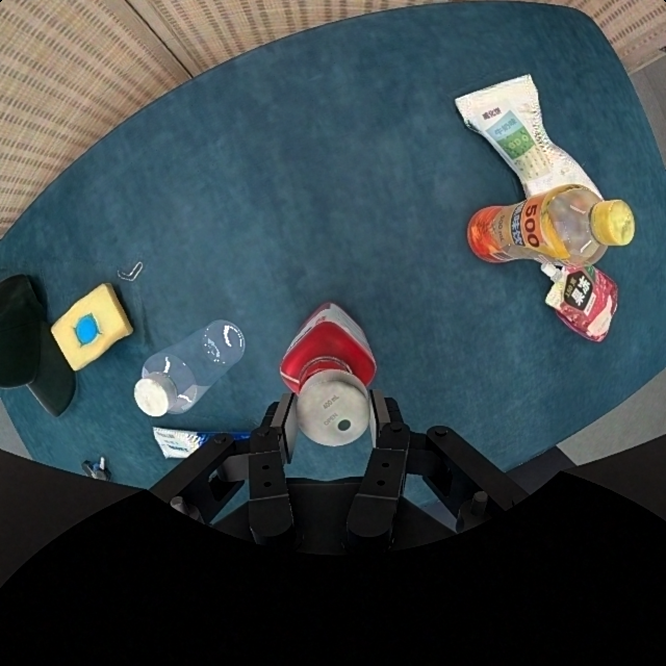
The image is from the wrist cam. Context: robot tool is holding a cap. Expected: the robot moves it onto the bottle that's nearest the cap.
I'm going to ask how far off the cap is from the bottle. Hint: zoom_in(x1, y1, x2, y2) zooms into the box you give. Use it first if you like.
zoom_in(260, 320, 390, 450)
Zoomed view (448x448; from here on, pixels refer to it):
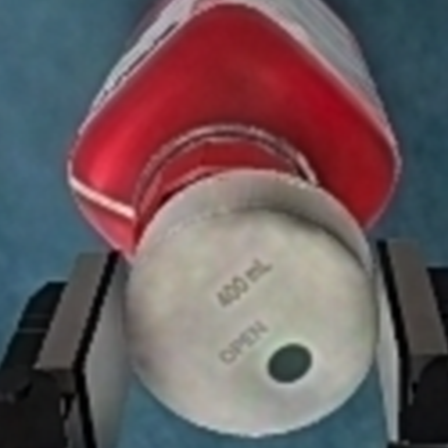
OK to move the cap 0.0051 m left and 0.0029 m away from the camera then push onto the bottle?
Yes. It's already straight, so go ahead.
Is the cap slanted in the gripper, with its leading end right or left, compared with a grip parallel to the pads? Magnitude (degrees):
0°
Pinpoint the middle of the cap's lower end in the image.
(253, 281)
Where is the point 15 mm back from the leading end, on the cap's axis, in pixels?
(251, 323)
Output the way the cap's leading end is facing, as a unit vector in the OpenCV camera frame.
[0.03, -0.23, 0.97]
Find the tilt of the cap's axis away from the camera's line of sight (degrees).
25°
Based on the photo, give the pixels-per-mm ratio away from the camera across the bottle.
5.0
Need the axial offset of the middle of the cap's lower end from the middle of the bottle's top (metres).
0.0178 m
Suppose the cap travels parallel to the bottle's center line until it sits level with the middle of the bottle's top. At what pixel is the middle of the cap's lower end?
(254, 240)
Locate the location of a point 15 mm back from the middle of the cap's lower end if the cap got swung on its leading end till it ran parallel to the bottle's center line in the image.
(253, 322)
